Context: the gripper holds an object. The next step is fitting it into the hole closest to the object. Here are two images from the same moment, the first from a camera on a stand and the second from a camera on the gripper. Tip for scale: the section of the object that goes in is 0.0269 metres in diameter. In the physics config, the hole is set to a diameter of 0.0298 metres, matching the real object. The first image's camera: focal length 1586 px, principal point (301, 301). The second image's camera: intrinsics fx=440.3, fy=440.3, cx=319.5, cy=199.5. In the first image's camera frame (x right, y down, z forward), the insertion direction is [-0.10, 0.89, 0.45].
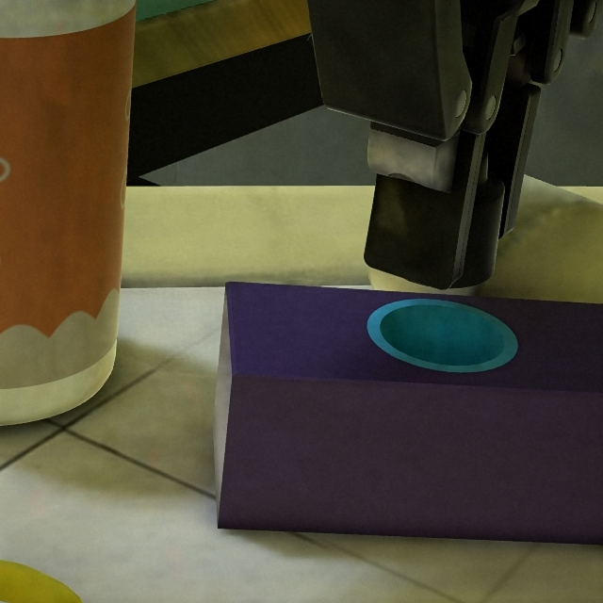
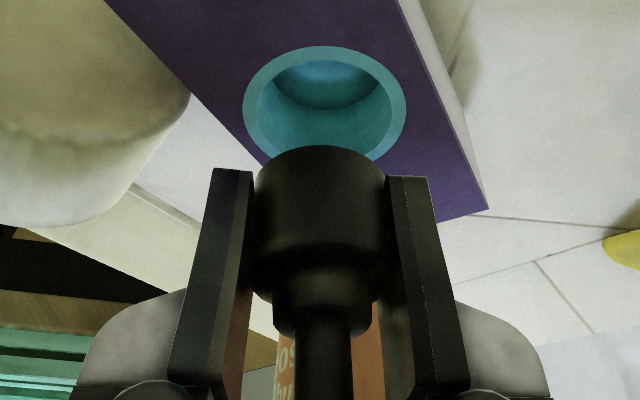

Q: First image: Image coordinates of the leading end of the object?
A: (436, 262)
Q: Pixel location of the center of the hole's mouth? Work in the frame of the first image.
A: (442, 334)
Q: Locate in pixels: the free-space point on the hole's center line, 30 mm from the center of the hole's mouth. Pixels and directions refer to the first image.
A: (461, 217)
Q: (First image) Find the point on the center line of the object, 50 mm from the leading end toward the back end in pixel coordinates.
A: (469, 57)
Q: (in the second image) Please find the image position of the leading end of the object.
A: (320, 190)
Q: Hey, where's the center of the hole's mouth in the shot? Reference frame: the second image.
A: (323, 118)
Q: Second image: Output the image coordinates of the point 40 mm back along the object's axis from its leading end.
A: (317, 398)
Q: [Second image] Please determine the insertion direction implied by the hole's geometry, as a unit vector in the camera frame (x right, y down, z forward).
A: [0.03, -0.78, 0.63]
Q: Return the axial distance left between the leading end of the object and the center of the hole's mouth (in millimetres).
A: 17.3 mm
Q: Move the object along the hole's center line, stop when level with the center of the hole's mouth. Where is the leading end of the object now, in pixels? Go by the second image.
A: (322, 132)
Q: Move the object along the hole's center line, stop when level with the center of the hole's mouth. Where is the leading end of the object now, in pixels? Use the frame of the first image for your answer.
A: (425, 328)
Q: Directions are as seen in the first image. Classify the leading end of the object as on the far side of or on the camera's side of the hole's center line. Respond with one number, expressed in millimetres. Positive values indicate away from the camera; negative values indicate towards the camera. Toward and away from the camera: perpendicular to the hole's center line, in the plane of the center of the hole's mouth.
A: 1.4
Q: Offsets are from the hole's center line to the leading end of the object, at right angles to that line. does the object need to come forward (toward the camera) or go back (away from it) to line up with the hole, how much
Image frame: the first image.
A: forward, 1.4 mm
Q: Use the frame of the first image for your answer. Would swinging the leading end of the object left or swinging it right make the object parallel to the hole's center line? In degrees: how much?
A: 0 degrees
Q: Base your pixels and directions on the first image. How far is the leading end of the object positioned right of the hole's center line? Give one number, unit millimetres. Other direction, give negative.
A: -4.0
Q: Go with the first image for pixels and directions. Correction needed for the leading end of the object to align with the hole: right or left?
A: right
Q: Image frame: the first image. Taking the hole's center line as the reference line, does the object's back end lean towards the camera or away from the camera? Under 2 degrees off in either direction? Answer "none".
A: none
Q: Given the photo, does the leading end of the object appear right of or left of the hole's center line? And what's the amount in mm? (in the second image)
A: left, 0.1 mm
